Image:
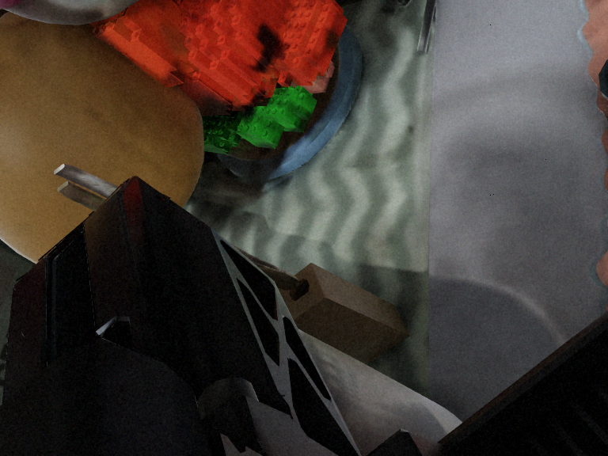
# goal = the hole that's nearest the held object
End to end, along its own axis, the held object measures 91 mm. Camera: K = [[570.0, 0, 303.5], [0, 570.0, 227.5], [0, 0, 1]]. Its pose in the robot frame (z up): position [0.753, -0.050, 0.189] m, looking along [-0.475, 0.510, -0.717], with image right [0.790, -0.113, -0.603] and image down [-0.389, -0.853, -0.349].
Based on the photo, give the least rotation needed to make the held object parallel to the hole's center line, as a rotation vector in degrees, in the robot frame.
[-7, -10, 0]

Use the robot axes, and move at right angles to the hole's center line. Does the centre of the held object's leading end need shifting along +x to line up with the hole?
yes

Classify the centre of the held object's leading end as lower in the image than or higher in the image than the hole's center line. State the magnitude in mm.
0 mm

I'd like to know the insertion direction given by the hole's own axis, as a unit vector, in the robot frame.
[0.00, 0.00, -1.00]

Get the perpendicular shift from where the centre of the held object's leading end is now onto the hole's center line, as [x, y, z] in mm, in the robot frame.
[1.3, -1.7, 0.0]

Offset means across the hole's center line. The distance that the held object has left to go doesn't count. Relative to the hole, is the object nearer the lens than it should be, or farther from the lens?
Farther

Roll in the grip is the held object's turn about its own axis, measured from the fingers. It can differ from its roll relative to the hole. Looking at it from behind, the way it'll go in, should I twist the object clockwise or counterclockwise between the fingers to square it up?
counterclockwise

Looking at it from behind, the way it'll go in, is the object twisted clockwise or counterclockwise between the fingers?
clockwise

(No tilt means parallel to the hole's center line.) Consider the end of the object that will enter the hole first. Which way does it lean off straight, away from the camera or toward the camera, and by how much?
Away from the camera, 12.1°

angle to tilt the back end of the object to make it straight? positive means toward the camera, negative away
-12.1°
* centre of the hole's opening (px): [299, 289]
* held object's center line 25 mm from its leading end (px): [253, 266]
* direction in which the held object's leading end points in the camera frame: [0.44, 0.30, 0.85]
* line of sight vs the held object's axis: 30.3°

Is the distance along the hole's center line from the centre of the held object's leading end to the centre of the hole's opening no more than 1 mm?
yes
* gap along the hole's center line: 0 mm
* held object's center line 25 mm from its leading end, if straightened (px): [239, 261]
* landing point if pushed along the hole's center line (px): [295, 286]
